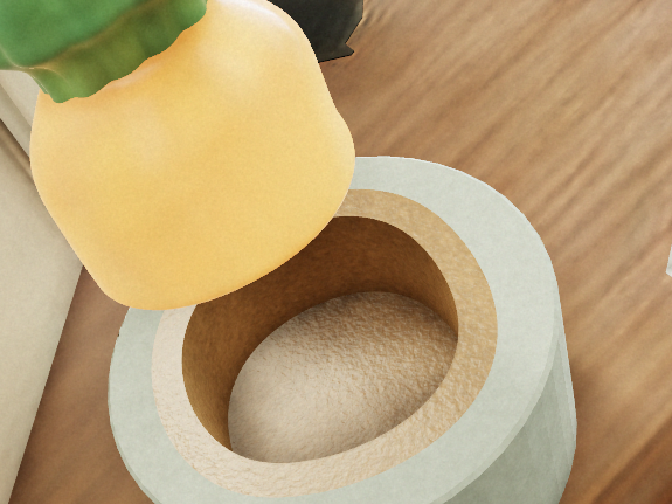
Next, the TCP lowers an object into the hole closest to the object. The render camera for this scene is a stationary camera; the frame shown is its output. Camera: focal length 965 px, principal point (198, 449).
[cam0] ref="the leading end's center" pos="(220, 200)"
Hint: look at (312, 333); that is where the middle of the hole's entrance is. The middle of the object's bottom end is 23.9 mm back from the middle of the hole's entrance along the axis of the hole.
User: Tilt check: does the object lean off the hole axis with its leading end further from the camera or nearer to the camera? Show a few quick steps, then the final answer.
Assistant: Leading end at (220, 200)
20 mm back along its center line: (144, 72)
If it were straight, that would be at (155, 82)
The difference has a component of 16.7 px further from the camera
At about 5.26 px/mm, that's 16.7 / 5.26 = 3.2 mm
Its upper end leans asin(3.2 / 20) = 9° that way, so its leading end points nearer to the camera
=> Nearer
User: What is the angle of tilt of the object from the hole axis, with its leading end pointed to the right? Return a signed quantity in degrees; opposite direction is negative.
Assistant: 2
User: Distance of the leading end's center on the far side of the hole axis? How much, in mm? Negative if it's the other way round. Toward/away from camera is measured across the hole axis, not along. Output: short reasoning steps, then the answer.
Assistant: Leading end at (220, 200), hole at (312, 333)
Gap along the axis ≈ 23.9 mm
Pushed straight in, it lands at (279, 306)
Its miss has a component of 39.3 px further from the camera
Scale that way ≈ 5.24 px/mm
Offset = 39.3 / 5.24 = 7.5 mm
=> 7.5
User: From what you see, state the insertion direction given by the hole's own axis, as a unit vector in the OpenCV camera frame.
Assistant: [0.38, 0.46, 0.80]
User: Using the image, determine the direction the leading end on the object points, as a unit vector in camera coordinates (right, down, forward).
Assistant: [0.45, 0.56, 0.69]
